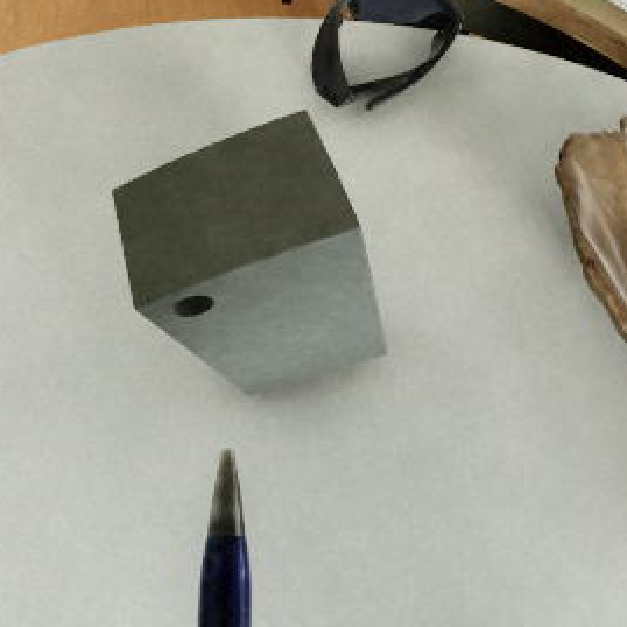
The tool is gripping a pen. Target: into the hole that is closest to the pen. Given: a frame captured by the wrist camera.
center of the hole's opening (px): (193, 306)
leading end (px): (227, 449)
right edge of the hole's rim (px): (213, 301)
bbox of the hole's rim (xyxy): [173, 295, 213, 316]
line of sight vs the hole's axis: 61°
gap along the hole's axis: 33.0 mm
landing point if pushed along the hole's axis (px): (196, 318)
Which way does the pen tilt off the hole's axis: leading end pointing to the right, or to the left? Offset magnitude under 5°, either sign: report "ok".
right
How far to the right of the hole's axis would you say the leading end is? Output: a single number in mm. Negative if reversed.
0.1
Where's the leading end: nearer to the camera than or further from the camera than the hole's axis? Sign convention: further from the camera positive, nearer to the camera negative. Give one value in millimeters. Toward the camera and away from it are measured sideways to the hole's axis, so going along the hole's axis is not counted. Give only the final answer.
6.0
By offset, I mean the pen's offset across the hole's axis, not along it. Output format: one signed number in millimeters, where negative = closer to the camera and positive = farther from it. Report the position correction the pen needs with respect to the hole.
-6.0
